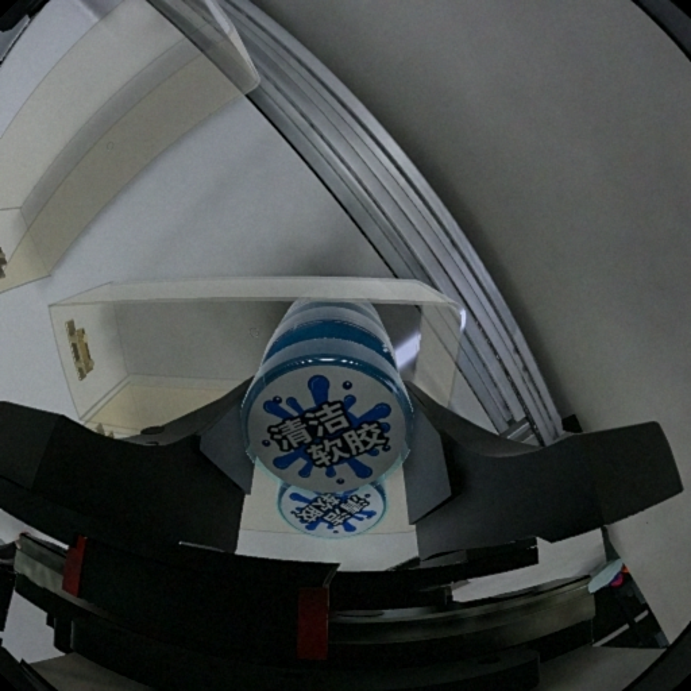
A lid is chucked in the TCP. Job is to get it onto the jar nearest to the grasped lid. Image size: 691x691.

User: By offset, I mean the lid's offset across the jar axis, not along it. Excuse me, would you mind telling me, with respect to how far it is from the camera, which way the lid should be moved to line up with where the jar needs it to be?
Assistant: Nearer the camera

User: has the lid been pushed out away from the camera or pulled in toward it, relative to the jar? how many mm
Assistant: pushed out away from the camera, 3.1 mm
